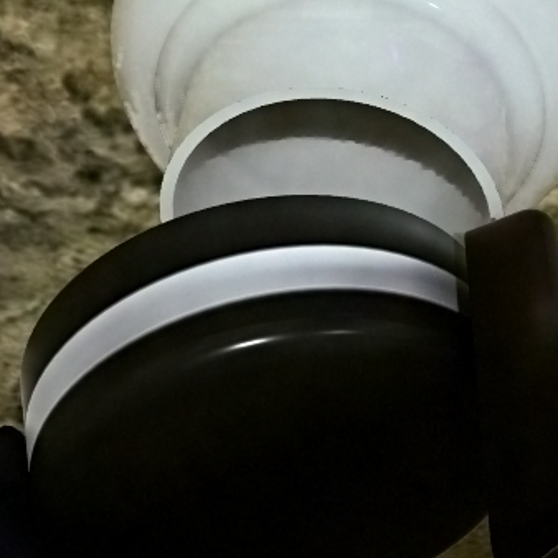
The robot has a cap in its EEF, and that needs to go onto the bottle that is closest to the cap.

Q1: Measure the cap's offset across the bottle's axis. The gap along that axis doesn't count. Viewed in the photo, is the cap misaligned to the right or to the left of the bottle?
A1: Left
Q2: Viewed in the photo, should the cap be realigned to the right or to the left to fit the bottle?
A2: Right
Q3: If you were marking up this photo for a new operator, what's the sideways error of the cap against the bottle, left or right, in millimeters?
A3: Left, 4.1 mm
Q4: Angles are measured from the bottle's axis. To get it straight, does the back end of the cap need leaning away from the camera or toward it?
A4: Toward the camera
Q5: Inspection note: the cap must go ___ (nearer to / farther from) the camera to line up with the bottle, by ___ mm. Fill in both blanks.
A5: Nearer to, 1.2 mm
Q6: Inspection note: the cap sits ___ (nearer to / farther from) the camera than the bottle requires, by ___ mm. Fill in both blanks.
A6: Farther from, 1.2 mm
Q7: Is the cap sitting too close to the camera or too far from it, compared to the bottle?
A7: Too far
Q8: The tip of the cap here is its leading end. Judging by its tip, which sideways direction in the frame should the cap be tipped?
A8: Right
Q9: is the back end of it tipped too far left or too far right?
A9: right
